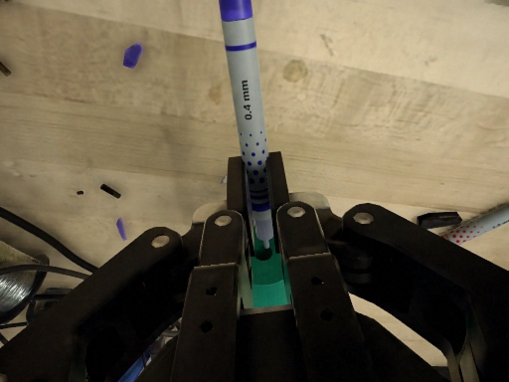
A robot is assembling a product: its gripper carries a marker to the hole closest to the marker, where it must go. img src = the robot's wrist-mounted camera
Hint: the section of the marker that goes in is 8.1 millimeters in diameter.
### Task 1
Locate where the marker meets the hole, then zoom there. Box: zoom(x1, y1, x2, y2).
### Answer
zoom(230, 190, 330, 290)
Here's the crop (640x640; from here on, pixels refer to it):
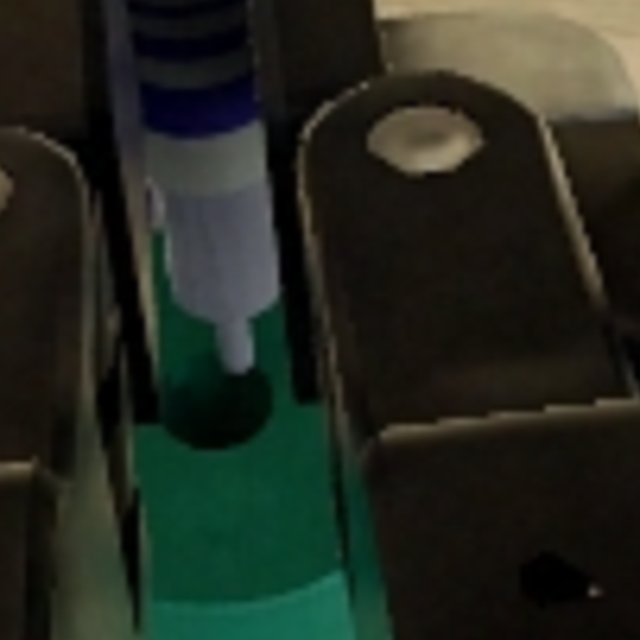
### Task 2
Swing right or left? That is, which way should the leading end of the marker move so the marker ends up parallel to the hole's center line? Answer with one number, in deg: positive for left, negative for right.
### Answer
1
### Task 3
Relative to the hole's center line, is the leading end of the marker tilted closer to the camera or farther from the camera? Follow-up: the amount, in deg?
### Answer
closer, 11°
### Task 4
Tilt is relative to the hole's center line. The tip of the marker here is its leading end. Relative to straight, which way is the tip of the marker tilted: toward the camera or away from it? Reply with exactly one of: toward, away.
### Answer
toward
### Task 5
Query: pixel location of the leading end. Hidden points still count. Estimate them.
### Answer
(238, 368)
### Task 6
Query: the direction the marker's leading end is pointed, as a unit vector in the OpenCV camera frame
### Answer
[0.11, 0.83, 0.54]
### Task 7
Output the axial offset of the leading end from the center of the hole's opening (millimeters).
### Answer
3.7 mm
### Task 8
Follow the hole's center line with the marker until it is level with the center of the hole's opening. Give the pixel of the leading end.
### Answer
(241, 398)
